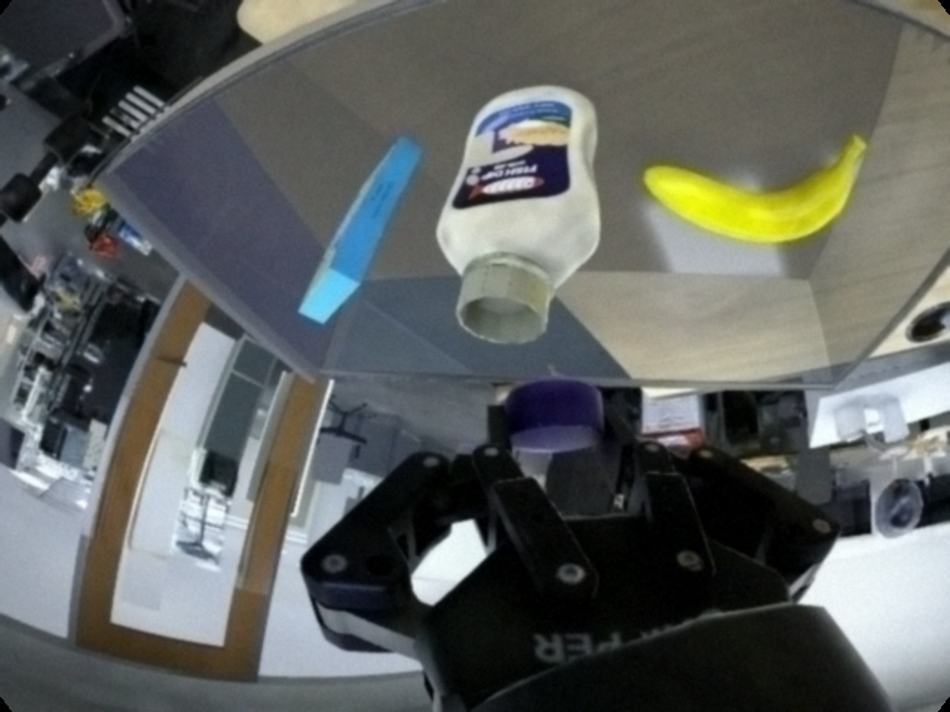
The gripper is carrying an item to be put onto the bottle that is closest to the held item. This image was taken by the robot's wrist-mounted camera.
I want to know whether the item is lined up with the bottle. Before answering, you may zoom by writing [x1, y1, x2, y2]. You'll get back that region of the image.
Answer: [410, 190, 690, 470]
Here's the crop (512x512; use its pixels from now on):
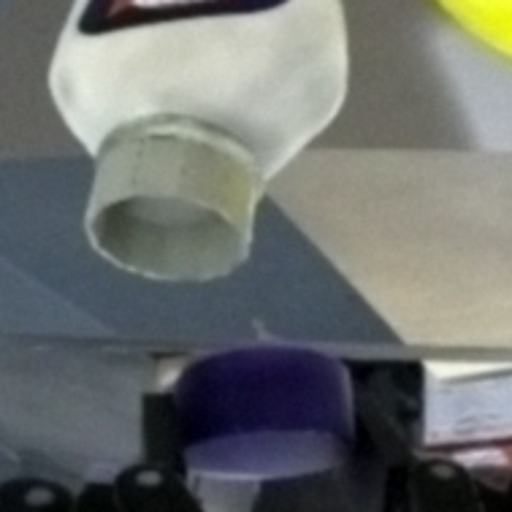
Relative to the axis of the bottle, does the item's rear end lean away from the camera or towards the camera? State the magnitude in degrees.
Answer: 1° towards
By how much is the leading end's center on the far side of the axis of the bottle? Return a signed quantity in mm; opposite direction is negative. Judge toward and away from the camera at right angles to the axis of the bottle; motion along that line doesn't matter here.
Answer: 19.9
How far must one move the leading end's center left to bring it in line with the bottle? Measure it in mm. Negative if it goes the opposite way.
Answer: 24.3
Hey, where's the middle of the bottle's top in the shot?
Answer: (167,241)
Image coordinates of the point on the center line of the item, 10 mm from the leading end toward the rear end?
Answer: (262,425)
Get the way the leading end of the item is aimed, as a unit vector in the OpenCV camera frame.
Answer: [0.01, -0.89, 0.46]
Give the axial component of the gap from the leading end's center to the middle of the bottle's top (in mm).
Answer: 22.0
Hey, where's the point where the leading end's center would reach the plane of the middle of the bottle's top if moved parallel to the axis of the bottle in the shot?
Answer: (268,297)
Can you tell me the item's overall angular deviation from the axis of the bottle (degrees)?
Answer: 9
